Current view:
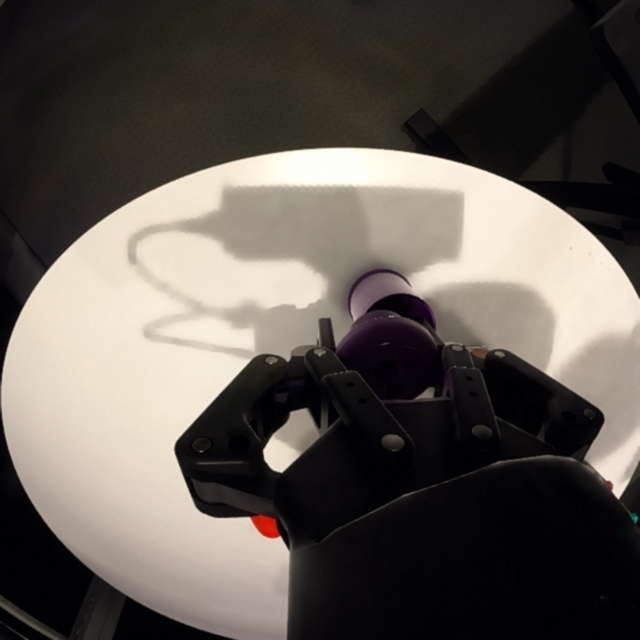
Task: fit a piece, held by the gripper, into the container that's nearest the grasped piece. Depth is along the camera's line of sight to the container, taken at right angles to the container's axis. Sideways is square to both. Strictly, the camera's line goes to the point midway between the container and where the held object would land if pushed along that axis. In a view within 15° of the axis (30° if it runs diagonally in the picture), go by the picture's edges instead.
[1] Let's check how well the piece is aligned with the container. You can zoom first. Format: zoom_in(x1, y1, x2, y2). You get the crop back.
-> zoom_in(260, 230, 460, 430)
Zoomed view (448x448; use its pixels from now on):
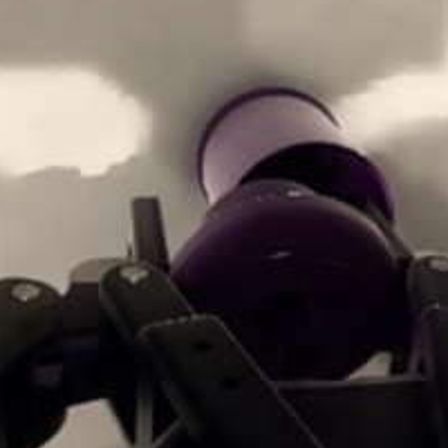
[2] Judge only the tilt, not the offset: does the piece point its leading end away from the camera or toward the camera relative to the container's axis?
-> toward
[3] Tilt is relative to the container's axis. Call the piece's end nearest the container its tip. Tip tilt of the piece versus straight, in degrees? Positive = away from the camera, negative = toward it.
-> -11°
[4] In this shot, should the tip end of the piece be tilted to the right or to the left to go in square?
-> It should be tilted to the left.
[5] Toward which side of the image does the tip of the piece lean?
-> Right
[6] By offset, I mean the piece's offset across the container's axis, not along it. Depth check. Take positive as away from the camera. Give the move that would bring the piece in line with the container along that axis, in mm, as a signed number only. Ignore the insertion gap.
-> +11.2
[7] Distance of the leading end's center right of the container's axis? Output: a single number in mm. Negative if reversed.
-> -10.0
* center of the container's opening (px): (310, 228)
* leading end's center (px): (265, 236)
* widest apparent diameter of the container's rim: 164 px
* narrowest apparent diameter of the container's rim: 145 px
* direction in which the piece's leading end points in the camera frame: [-0.02, -0.55, 0.83]
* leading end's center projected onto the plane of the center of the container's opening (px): (253, 208)
